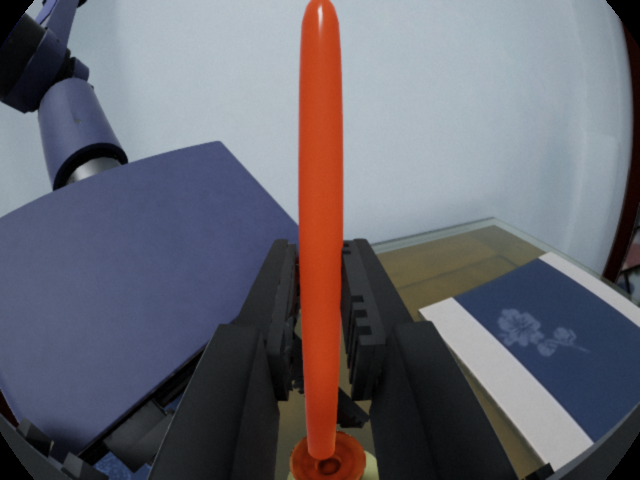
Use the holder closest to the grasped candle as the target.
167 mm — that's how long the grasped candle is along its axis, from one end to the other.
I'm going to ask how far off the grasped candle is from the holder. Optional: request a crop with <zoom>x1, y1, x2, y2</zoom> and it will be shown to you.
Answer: <zoom>240, 330, 390, 480</zoom>
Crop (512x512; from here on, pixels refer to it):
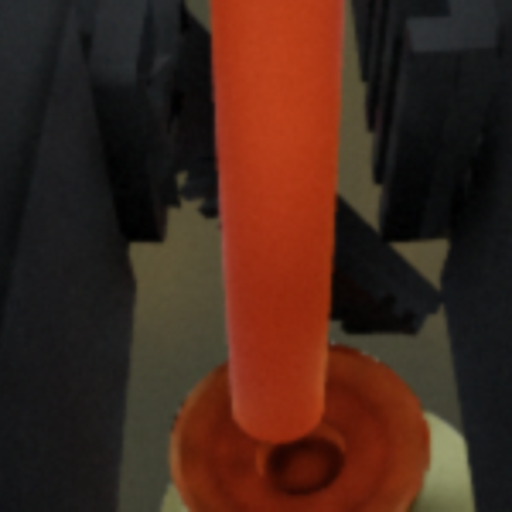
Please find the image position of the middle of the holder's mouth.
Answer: (297, 446)
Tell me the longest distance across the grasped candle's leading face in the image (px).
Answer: 90 px
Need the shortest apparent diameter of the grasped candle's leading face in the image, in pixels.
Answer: 69 px
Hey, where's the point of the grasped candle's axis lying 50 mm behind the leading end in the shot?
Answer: (277, 155)
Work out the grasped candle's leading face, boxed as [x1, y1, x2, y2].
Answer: [232, 376, 322, 446]
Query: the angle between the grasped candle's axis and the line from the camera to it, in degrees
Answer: 30°
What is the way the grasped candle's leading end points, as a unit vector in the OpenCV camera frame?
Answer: [0.00, 0.97, 0.23]
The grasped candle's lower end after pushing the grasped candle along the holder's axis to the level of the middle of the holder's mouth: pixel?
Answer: (282, 423)
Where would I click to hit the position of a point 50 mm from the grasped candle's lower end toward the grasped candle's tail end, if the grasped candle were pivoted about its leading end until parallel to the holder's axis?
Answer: (217, 238)
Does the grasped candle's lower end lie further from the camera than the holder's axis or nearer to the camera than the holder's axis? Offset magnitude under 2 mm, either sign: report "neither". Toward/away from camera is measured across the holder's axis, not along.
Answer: Further
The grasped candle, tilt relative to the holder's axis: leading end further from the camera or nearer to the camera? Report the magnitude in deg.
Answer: Nearer, 9°
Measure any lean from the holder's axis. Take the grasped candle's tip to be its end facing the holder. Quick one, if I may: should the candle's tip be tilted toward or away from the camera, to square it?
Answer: Away
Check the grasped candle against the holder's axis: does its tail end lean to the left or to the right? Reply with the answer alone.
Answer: Right
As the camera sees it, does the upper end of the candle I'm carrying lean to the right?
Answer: Yes
